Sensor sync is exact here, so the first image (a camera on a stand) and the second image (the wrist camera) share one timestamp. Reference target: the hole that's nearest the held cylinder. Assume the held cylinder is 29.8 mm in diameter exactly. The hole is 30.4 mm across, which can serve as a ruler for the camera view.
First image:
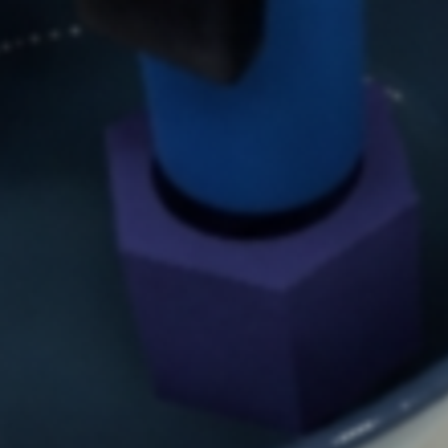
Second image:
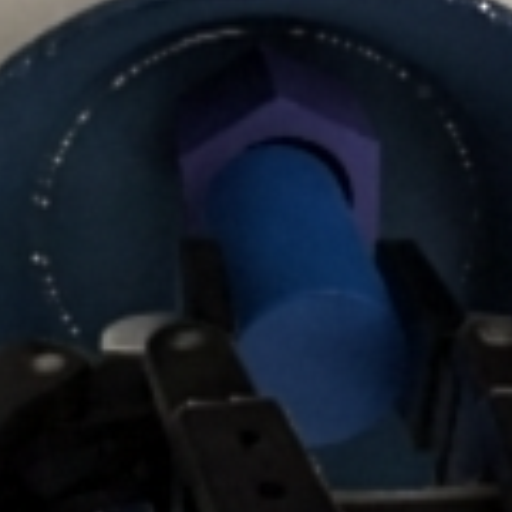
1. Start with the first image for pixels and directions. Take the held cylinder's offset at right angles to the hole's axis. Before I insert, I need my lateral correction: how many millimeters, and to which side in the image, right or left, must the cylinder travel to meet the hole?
0.9 mm, left

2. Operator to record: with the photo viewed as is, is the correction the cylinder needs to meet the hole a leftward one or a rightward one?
Leftward

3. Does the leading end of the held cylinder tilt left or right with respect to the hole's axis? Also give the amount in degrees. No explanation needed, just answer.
left, 2°

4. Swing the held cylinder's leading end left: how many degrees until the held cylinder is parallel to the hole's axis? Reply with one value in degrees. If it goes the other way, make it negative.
-2

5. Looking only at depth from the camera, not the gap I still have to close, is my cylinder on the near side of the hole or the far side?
It's on the far side.

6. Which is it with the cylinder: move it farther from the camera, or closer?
Move it closer to the camera, 2.4 mm.
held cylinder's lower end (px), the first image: (260, 136)
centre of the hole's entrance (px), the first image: (257, 160)
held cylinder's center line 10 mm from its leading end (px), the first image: (256, 86)
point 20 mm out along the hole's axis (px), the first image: (242, 55)
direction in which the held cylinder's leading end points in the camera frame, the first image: [-0.02, 0.66, 0.75]
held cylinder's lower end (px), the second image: (271, 210)
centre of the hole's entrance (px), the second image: (282, 203)
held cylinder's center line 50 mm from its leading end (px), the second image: (308, 340)
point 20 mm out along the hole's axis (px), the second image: (295, 250)
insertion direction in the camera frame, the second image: [-0.02, -0.50, 0.86]
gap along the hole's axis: 2.4 mm
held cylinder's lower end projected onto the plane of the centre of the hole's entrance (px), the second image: (270, 205)
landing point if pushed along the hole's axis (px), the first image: (262, 148)
